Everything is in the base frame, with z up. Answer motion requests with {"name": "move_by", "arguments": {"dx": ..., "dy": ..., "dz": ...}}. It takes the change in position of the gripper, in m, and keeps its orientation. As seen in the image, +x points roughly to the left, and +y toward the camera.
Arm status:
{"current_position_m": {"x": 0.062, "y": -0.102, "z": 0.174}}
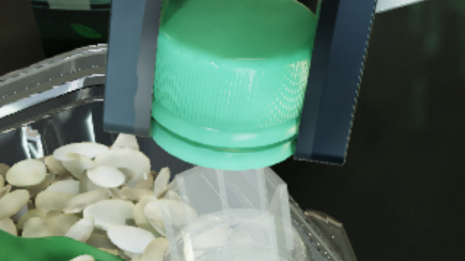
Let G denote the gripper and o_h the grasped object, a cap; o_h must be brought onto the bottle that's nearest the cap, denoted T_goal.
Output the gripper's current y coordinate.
-0.102 m

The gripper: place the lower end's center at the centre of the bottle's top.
{"name": "move_by", "arguments": {"dx": 0.002, "dy": 0.000, "dz": -0.014}}
